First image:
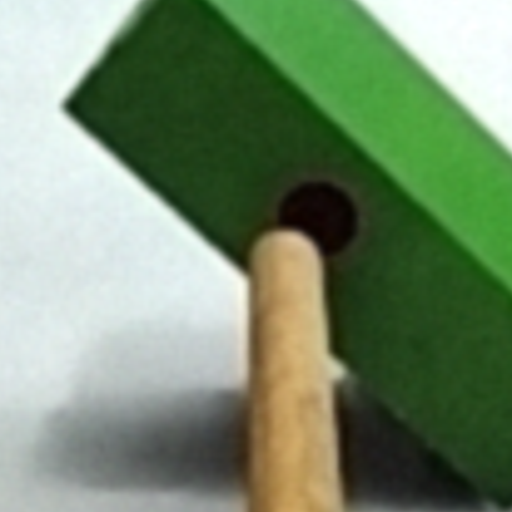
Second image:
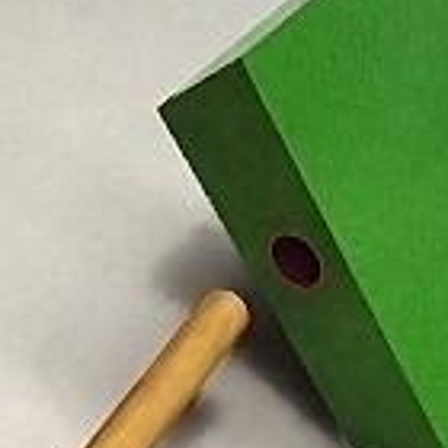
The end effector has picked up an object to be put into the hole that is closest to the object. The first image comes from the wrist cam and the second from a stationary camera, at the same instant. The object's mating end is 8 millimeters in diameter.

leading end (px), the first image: (284, 260)
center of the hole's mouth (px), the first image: (317, 219)
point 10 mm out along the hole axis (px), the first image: (309, 249)
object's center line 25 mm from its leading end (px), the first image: (287, 348)
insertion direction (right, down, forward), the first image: [0.09, -0.51, 0.86]
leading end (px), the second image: (230, 305)
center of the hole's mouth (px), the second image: (295, 261)
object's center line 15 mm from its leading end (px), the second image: (179, 370)
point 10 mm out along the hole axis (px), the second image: (258, 298)
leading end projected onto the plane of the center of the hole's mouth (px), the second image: (283, 253)
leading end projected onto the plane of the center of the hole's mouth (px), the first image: (297, 218)
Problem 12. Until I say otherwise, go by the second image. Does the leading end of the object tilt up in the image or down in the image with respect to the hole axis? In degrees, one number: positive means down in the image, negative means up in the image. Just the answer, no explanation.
-7
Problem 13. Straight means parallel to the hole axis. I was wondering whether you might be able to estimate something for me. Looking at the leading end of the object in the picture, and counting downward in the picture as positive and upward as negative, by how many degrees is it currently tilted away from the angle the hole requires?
-7°
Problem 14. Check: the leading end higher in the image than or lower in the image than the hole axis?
higher
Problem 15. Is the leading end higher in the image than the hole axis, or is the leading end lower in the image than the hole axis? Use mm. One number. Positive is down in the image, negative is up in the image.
-2.2
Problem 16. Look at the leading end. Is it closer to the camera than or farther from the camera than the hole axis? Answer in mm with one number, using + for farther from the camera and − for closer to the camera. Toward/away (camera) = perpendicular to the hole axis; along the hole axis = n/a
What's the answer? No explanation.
0.9
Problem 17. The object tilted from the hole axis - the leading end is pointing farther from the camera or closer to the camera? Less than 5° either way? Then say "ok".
ok
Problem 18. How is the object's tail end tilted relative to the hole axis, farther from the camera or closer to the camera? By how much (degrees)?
3° closer
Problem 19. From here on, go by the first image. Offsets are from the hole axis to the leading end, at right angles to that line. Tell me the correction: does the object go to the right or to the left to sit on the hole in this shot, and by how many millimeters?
To the right, 2.4 millimeters
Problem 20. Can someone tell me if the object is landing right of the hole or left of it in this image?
It's landing left of it.
